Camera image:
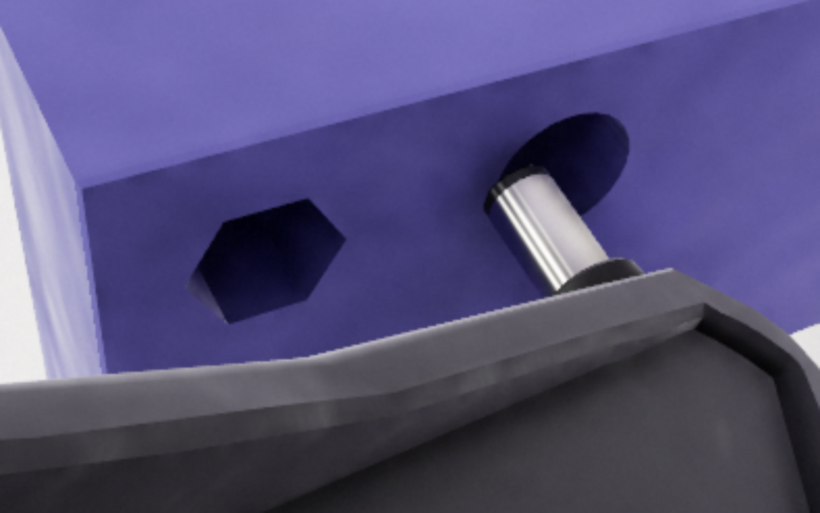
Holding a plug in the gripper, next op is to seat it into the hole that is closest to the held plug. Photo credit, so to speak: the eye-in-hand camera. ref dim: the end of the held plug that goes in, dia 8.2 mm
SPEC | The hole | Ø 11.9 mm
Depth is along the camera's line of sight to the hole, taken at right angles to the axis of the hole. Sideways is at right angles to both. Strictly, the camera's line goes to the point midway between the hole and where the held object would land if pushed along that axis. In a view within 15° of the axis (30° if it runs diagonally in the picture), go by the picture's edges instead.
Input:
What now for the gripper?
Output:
Swing the plug's tail end 10° nearer to the camera, pivoting on its leading end. Shift the plug 3.5 mm to the right and 4.5 mm further from the camera. Then push it straight in.
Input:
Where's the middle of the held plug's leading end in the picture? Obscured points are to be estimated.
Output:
(513, 188)
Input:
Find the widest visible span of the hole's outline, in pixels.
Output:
156 px
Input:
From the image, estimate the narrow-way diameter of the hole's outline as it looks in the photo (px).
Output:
92 px
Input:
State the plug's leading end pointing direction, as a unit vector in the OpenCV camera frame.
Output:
[-0.52, -0.75, 0.42]
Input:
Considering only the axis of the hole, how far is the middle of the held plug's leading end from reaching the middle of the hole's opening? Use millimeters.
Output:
1.6 mm
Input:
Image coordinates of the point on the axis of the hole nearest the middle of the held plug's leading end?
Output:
(573, 188)
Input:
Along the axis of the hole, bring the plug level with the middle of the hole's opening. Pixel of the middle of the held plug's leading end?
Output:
(503, 174)
